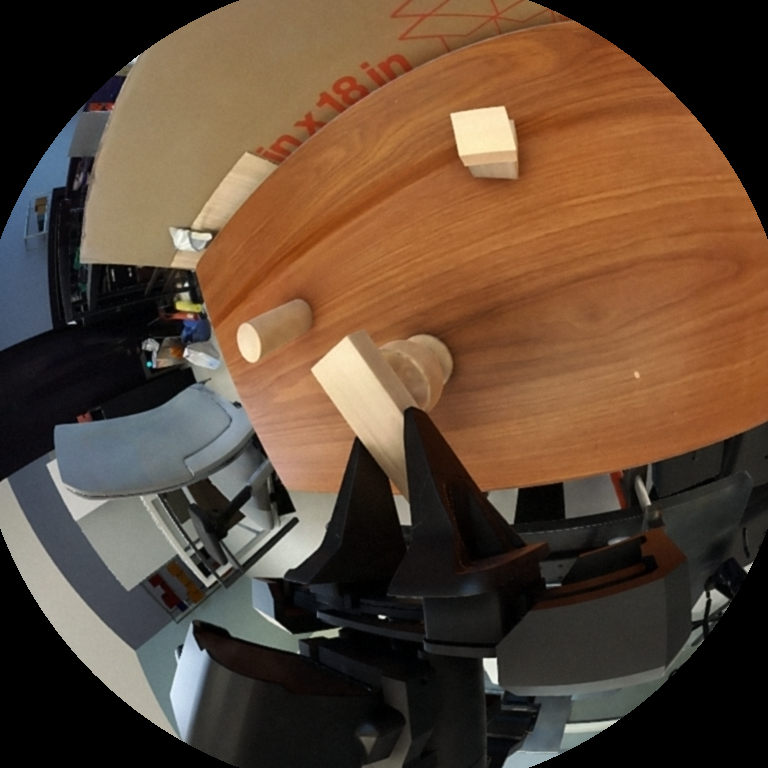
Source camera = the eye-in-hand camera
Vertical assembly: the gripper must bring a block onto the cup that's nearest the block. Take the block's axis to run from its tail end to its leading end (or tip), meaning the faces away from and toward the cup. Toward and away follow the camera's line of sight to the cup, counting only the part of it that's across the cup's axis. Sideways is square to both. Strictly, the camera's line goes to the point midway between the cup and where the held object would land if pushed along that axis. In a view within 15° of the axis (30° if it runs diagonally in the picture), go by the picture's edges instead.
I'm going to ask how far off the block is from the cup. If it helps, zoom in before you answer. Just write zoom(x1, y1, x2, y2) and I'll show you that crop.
zoom(270, 290, 560, 580)
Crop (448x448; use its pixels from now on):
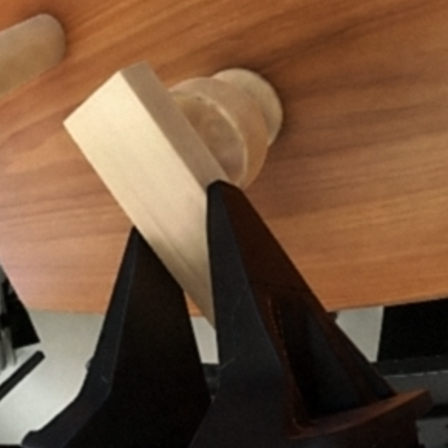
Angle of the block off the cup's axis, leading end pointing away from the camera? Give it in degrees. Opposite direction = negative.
-1.2
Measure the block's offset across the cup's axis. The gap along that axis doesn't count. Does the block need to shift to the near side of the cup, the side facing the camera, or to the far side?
far
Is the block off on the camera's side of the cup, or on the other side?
the camera's side
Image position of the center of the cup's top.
(186, 155)
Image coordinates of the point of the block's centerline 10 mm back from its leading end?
(184, 218)
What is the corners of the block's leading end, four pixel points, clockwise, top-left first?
(90, 108), (146, 58), (310, 296), (241, 317)
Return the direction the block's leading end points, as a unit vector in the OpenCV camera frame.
[0.46, -0.36, 0.81]
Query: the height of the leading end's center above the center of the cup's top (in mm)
18.6 mm
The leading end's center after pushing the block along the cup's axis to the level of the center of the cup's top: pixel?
(221, 178)
